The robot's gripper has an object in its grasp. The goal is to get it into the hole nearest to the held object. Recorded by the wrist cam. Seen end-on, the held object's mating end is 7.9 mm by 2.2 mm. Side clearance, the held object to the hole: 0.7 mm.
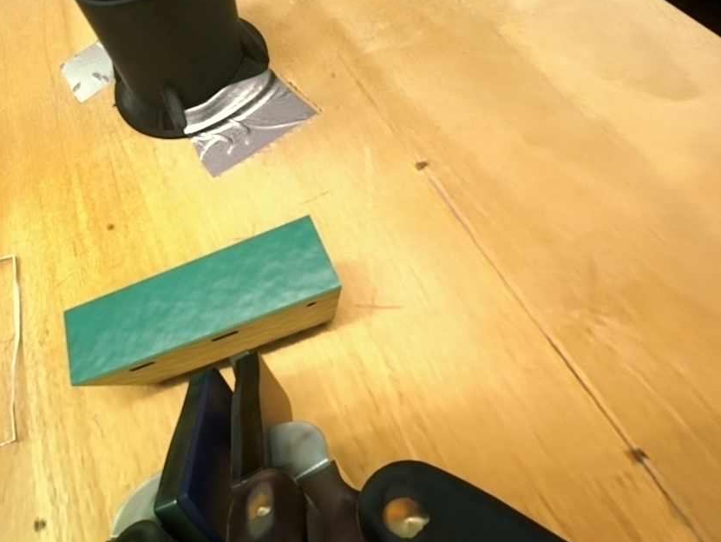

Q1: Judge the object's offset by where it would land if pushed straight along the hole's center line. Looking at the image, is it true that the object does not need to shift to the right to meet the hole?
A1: Yes
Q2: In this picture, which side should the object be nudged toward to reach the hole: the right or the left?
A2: It should be nudged toward the left.
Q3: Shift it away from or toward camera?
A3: Away
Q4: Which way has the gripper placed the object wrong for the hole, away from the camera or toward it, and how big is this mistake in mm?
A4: Toward the camera, 3.7 mm.
